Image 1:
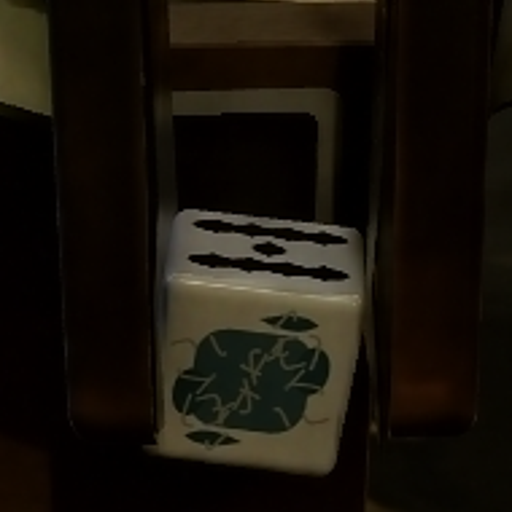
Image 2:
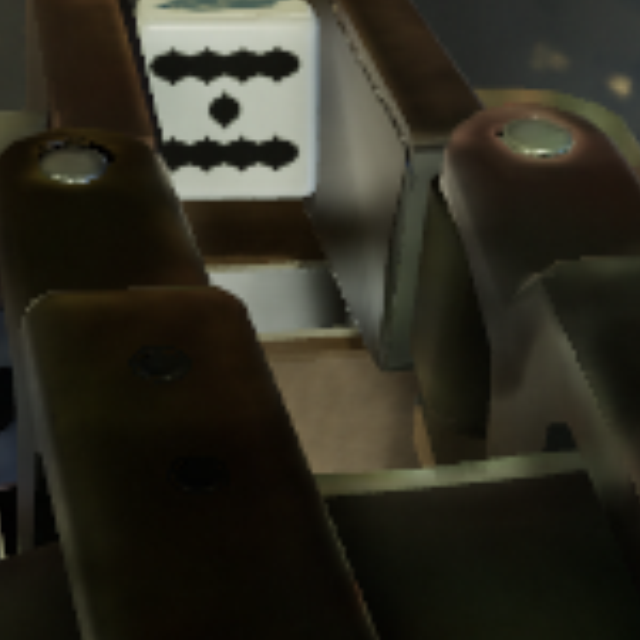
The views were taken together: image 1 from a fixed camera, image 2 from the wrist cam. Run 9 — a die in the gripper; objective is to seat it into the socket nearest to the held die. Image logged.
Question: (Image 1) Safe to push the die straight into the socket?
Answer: Not yet. Roll the die 8° anticlockwise, as seen from its tail end. Move the die 4 mm to the left and 4 mm nearer to the camera. Then guide it straight in.
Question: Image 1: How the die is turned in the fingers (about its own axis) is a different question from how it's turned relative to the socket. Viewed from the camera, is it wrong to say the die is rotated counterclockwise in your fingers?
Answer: Yes
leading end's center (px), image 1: (255, 302)
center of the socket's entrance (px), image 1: (213, 213)
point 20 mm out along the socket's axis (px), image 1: (203, 303)
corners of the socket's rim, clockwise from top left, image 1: (110, 113), (319, 112), (313, 309), (114, 307)
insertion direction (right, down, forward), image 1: [0.14, -0.49, 0.86]
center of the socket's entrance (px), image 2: (274, 299)
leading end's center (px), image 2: (223, 179)
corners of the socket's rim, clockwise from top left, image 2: (159, 274), (351, 265), (398, 324), (186, 336)
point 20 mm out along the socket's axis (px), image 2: (276, 73)
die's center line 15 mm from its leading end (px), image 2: (222, 10)
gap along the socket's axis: 10 mm
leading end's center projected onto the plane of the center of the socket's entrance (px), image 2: (222, 287)
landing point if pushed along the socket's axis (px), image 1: (257, 258)
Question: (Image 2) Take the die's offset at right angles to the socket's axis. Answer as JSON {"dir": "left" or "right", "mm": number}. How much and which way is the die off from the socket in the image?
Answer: {"dir": "left", "mm": 5}
